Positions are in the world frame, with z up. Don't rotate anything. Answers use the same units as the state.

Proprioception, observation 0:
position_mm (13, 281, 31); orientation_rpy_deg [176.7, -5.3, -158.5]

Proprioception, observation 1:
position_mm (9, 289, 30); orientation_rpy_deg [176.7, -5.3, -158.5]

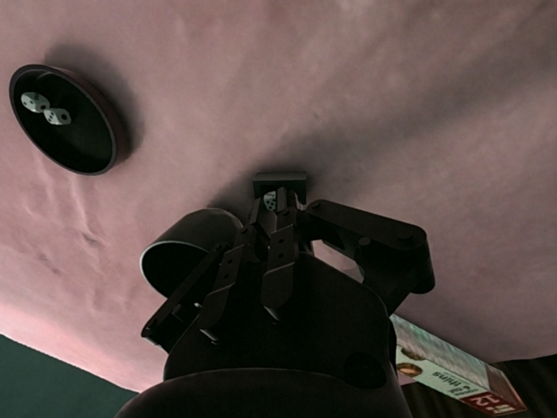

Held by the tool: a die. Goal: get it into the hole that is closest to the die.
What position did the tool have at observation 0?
(13, 281, 31)

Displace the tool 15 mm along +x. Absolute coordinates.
(24, 289, 30)

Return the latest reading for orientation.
[176.7, -5.3, -158.5]
